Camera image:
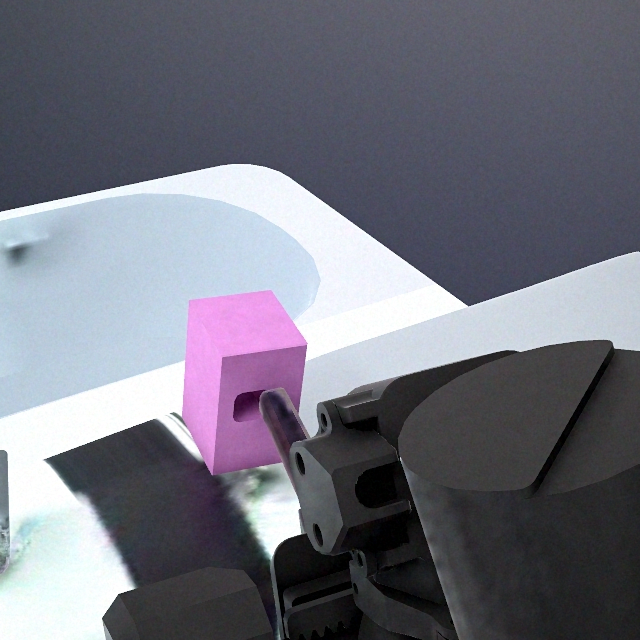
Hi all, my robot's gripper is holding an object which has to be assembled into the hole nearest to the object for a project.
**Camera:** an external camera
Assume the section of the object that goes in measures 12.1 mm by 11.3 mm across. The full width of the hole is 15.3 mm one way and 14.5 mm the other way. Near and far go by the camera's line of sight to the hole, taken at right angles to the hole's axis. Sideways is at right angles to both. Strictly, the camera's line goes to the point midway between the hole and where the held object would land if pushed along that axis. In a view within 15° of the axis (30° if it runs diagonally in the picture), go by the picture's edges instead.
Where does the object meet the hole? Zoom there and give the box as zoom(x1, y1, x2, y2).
zoom(190, 300, 350, 460)
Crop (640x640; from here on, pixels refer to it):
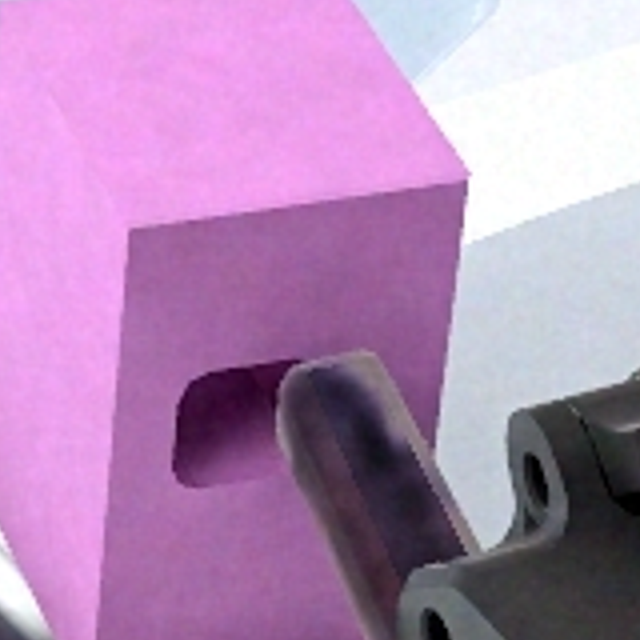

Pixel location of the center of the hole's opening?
(247, 423)

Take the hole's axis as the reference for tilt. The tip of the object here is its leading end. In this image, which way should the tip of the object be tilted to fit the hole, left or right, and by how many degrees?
Left, 4.2 degrees

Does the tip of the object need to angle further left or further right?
Further left

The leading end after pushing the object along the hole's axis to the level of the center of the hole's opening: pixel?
(297, 344)

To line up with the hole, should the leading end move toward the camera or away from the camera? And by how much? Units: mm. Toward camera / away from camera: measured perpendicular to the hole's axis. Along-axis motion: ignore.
Away, 6 mm

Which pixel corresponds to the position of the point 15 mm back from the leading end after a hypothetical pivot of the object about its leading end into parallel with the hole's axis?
(379, 478)

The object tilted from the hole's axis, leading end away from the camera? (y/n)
No

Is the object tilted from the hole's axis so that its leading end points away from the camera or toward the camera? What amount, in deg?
Toward, 8.9 deg

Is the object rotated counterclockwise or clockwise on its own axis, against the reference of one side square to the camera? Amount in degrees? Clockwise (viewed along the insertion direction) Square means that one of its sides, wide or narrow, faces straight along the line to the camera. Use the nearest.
Clockwise, 20.1 deg

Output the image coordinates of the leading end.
(322, 386)

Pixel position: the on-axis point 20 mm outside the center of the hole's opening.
(319, 546)

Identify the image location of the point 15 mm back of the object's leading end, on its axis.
(376, 498)

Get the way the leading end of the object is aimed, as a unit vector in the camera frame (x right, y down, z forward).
[-0.37, -0.67, 0.65]
